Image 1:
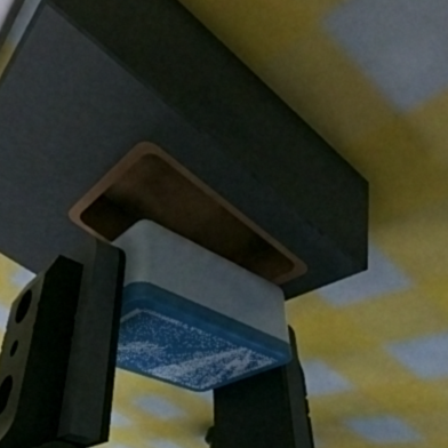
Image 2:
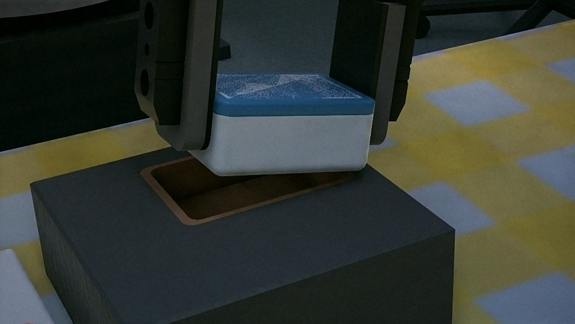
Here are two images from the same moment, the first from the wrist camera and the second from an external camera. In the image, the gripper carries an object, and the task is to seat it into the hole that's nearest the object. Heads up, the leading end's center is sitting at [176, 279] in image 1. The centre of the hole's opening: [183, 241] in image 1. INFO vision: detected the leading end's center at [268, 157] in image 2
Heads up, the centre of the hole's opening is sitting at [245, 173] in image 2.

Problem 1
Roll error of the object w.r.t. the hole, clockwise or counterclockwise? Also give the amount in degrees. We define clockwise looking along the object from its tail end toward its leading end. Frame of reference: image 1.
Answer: 2° clockwise
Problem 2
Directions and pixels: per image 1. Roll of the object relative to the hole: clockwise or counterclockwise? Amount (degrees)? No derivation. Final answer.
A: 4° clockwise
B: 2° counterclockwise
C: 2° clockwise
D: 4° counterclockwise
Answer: C
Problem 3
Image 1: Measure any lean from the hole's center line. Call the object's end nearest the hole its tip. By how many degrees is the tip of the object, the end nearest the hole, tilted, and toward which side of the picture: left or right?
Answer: 14° to the left
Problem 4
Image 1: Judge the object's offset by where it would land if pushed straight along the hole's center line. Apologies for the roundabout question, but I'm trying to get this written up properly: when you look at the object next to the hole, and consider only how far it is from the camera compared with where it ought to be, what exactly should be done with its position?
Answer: Move it closer to the camera
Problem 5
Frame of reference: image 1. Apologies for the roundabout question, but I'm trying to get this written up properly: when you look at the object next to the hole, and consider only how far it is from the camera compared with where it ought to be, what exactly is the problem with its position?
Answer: It's too far from the camera
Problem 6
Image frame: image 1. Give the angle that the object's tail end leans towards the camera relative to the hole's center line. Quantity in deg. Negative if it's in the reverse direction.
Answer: -1
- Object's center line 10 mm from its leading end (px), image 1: [175, 317]
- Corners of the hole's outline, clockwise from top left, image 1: [75, 218], [149, 148], [300, 267], [207, 307]
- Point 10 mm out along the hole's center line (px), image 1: [173, 275]
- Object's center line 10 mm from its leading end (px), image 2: [272, 119]
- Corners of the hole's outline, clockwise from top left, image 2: [147, 170], [291, 132], [347, 177], [192, 222]
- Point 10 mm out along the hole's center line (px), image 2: [243, 139]
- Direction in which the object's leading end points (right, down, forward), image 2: [-0.11, 0.95, 0.29]
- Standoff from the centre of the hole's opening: 6.1 mm
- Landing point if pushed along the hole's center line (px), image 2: [269, 178]
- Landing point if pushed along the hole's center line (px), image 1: [182, 260]
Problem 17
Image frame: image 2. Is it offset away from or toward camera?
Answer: Toward
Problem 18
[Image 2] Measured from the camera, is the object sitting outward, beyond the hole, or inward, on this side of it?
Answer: Inward
